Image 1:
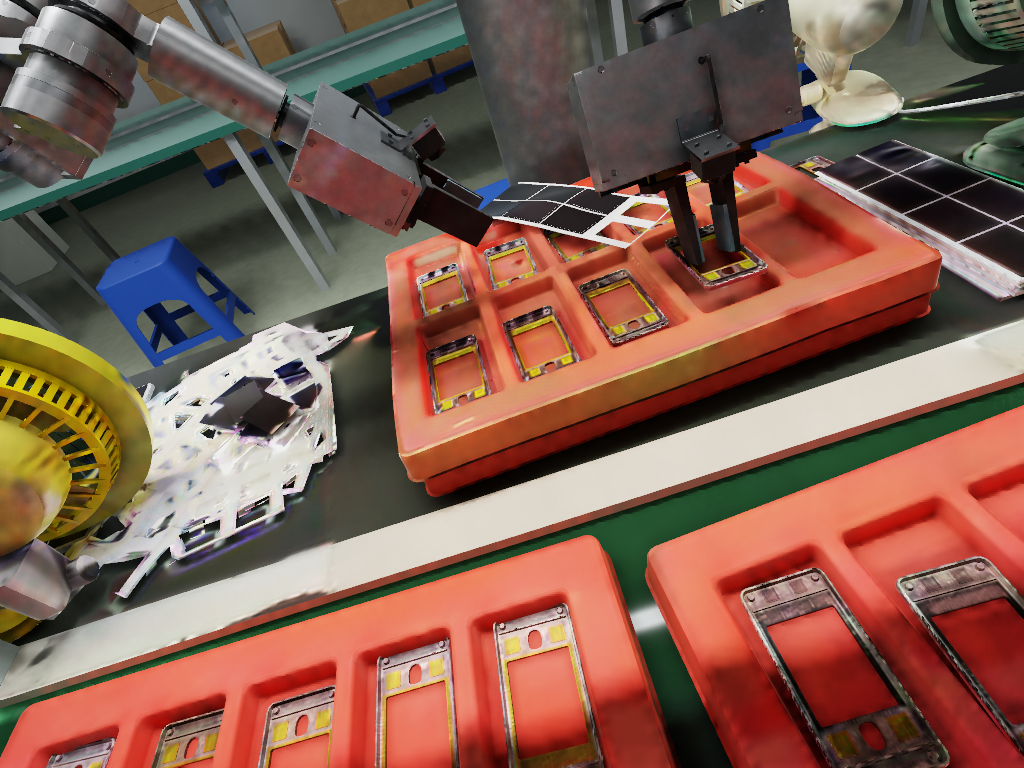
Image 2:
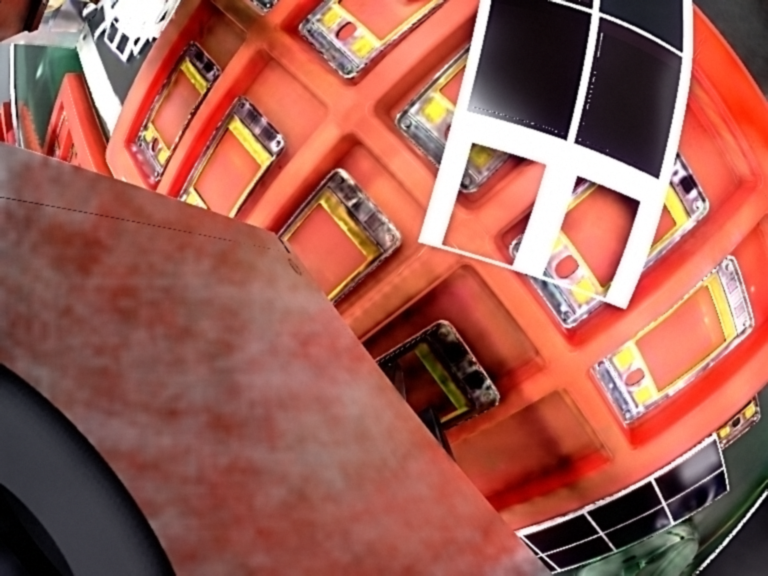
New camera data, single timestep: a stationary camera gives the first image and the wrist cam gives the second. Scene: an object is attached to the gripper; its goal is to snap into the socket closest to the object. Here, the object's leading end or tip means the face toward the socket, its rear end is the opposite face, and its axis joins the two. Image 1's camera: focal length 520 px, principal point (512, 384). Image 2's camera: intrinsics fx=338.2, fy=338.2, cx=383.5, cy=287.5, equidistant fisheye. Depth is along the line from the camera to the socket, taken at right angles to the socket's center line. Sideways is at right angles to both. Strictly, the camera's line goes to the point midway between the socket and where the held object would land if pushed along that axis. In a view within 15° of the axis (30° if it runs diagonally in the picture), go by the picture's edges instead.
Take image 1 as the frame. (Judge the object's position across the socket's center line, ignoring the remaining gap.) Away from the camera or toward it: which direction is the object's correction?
Away from the camera.
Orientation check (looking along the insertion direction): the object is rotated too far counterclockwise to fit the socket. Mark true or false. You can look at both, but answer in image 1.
False
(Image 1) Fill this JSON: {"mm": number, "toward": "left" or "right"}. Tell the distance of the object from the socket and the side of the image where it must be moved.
{"mm": 6.7, "toward": "left"}
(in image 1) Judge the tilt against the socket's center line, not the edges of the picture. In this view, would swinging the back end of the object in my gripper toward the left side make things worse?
Yes
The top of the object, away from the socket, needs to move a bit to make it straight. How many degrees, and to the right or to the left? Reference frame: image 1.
3° to the right
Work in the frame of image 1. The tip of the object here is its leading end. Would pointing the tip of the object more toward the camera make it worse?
Yes
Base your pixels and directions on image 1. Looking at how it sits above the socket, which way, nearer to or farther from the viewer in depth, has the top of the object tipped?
Away from the viewer
